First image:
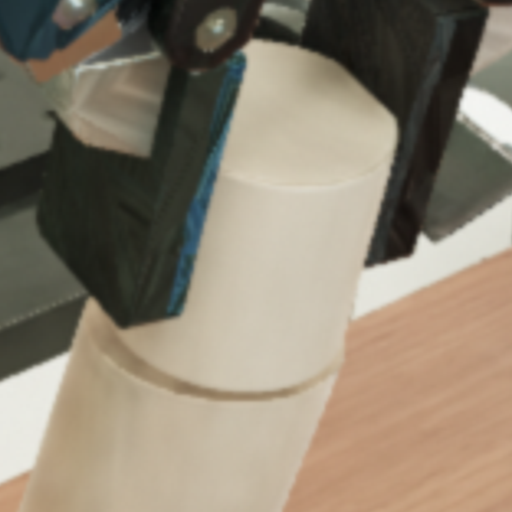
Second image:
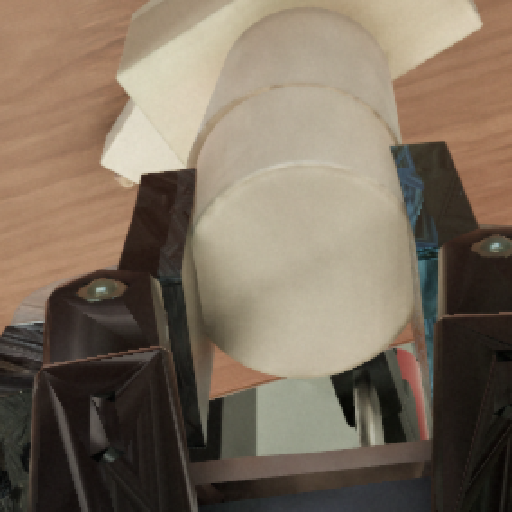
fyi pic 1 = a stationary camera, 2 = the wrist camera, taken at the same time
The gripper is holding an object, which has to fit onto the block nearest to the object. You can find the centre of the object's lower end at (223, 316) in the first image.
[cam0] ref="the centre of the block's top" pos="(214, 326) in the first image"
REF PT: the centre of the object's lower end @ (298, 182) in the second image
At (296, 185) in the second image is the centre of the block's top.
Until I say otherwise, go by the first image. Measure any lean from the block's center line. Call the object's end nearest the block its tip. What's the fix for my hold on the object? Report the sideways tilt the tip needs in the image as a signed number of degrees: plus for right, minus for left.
3°

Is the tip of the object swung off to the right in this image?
No.

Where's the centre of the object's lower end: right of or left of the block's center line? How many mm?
right, 0.8 mm

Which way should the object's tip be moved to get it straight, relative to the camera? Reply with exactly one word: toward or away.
toward

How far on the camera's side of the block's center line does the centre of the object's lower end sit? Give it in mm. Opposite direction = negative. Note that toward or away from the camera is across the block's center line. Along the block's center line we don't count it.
1.6
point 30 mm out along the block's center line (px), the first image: (251, 105)
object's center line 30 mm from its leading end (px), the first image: (273, 108)
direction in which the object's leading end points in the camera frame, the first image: [-0.15, 0.76, 0.64]
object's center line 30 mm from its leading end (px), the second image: (305, 275)
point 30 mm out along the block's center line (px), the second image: (301, 300)
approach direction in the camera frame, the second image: [-0.01, -0.43, 0.90]
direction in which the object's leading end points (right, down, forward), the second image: [-0.02, -0.33, 0.94]
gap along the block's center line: 2.6 mm
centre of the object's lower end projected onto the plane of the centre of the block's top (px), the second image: (297, 174)
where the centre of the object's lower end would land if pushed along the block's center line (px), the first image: (220, 334)

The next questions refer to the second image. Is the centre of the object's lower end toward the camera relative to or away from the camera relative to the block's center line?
toward

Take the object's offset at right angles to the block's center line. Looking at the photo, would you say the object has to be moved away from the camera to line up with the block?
Yes

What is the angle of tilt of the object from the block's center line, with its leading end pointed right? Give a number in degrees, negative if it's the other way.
0

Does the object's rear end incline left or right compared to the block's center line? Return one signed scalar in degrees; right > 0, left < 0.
0
